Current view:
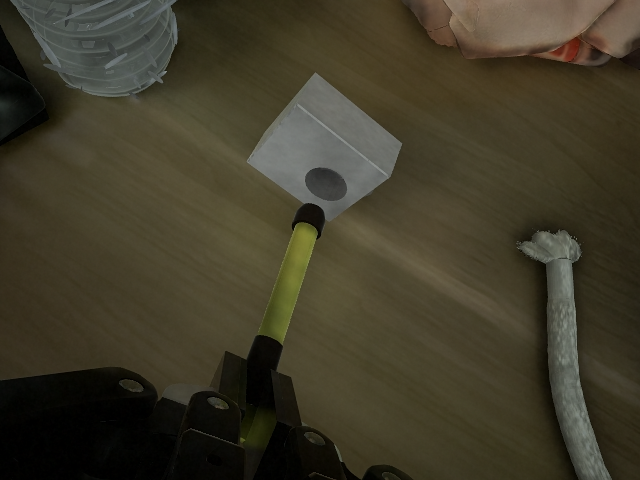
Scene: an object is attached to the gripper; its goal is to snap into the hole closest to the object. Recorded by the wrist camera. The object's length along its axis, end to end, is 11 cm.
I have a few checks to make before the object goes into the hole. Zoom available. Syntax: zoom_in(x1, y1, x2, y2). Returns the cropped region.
zoom_in(220, 110, 440, 330)
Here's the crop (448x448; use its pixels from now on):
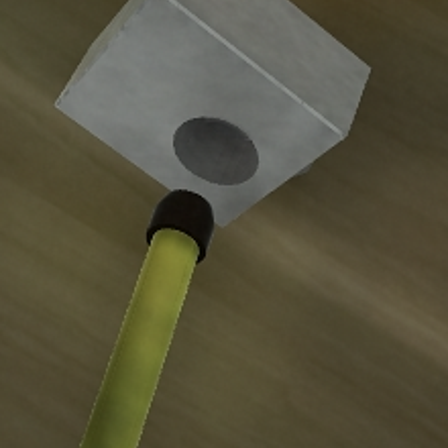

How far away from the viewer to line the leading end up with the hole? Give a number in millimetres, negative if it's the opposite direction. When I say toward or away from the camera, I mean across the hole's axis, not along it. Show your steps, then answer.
Leading end at (188, 207), hole at (215, 151)
Gap along the axis ≈ 18.4 mm
Pushed straight in, it lands at (219, 141)
Its miss has a component of 11.2 px toward the viewer
Scale that way ≈ 3.43 px/mm
Offset = 11.2 / 3.43 = 3.3 mm
Answer: 3.3

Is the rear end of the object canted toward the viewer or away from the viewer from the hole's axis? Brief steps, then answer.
If it were straight, the object would be seen about 51° from end-on
It's seen about 54° from end-on
Its rear end leans 54 - 51 = 3° away from the viewer, so its leading end points toward the viewer
Answer: away

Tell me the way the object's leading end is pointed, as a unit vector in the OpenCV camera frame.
[0.32, -0.77, 0.55]

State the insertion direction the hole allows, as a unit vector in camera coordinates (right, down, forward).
[0.32, -0.74, 0.59]
